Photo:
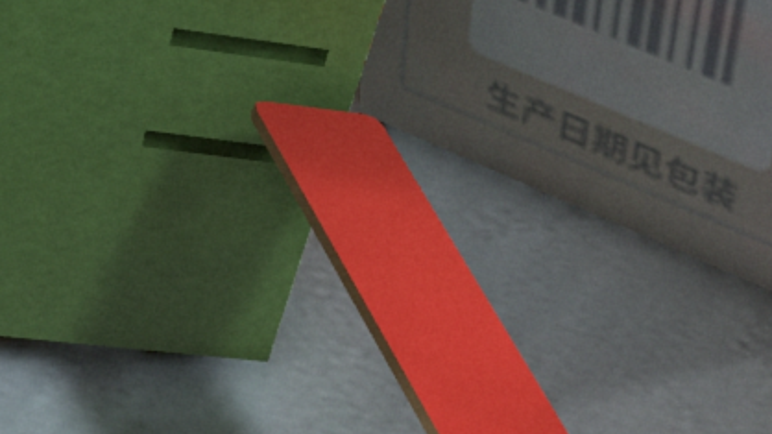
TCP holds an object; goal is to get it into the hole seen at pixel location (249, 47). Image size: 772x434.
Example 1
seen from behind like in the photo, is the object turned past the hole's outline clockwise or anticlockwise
clockwise
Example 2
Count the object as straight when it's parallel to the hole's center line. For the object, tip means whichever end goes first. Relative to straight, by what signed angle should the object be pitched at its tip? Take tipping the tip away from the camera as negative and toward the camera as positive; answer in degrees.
-8°
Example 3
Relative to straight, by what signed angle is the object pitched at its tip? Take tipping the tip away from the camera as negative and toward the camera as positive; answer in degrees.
+8°
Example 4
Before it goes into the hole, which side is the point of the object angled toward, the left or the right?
It's angled toward the left.
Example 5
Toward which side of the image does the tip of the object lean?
Left
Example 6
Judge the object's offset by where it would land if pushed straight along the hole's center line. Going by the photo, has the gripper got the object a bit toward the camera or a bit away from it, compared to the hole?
A bit away from the camera, 6.0 mm.
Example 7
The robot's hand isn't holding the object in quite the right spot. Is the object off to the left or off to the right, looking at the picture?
It's off to the right.
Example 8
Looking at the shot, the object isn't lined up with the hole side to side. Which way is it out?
Right
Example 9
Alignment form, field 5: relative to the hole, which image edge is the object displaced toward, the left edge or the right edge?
Right edge
